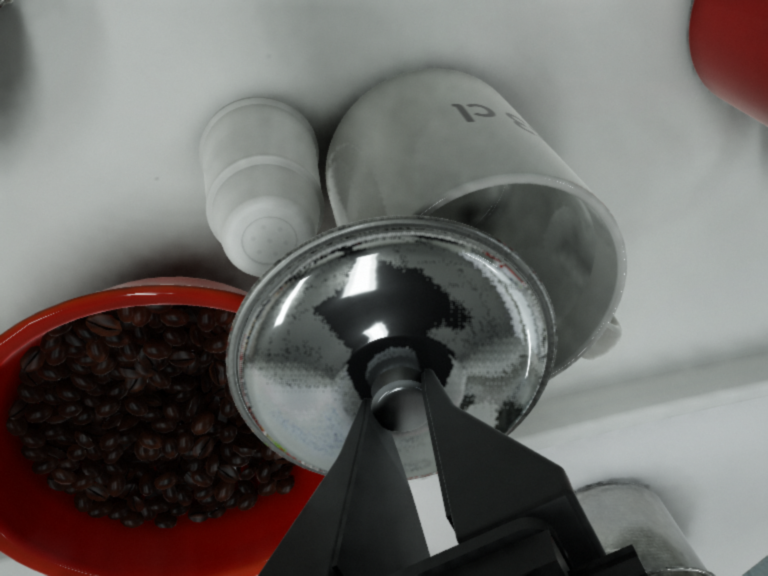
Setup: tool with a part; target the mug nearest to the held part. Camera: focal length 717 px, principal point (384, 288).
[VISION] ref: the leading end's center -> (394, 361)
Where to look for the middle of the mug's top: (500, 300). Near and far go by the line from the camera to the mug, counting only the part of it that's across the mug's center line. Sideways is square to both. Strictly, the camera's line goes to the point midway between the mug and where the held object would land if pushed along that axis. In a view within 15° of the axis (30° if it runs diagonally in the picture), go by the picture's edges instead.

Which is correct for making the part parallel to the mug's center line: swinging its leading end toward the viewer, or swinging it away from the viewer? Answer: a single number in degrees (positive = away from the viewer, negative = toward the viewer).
-2
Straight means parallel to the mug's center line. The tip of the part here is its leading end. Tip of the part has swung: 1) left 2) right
2
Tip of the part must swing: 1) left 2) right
1
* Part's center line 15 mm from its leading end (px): (401, 396)
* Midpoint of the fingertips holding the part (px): (408, 401)
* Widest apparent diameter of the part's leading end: 332 px
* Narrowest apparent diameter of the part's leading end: 260 px
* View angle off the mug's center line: 39°
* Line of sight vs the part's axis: 39°
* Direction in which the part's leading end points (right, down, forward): [-0.11, -0.53, 0.84]
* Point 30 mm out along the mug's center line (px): (537, 363)
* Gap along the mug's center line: 7.9 mm
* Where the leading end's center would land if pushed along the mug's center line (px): (389, 345)
